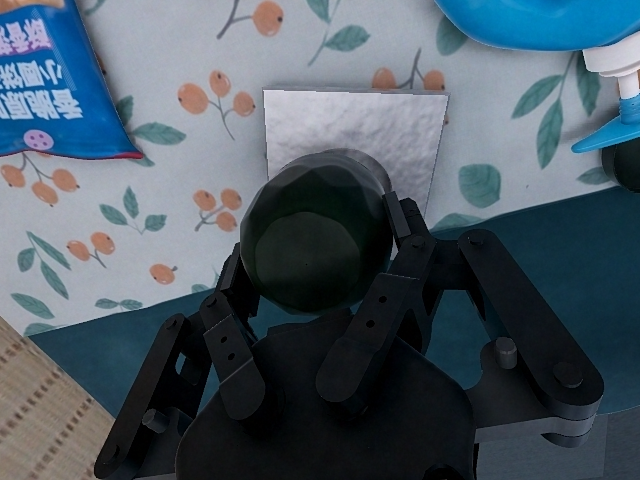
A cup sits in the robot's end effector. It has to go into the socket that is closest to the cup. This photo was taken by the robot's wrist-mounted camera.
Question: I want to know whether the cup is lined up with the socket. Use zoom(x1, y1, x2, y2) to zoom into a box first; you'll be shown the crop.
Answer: zoom(150, 0, 510, 360)
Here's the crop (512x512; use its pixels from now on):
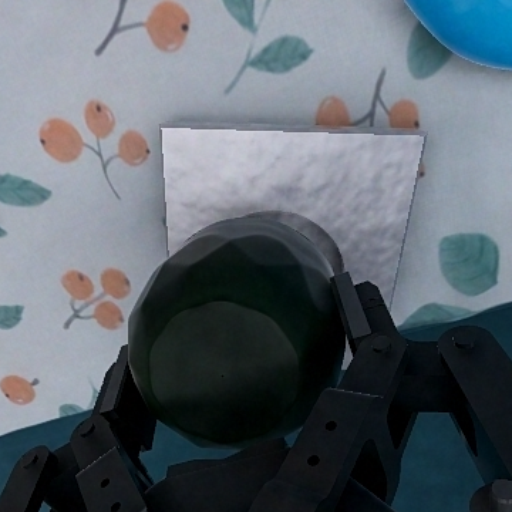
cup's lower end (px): (248, 310)
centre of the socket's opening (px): (271, 283)
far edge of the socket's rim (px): (269, 346)
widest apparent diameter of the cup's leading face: 182 px
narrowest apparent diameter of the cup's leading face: 174 px
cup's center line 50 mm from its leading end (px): (231, 352)
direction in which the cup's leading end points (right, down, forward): [0.12, -0.34, 0.93]
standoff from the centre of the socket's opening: 58.0 mm
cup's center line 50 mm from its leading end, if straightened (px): (243, 376)
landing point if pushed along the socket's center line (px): (251, 264)
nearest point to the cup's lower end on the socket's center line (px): (273, 334)
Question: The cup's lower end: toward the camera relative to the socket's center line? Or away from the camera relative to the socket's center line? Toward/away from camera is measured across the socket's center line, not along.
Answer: toward
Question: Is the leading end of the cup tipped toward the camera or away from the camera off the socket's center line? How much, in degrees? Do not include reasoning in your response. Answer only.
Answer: away, 10 degrees
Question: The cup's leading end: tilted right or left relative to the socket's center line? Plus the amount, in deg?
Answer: right, 4 degrees
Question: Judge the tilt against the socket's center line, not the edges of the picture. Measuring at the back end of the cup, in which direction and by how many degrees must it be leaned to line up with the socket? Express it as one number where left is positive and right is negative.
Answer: -4°
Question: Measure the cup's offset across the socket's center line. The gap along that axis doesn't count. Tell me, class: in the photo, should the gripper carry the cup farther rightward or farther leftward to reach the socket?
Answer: It should carry it farther rightward.
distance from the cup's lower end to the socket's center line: 15.8 mm
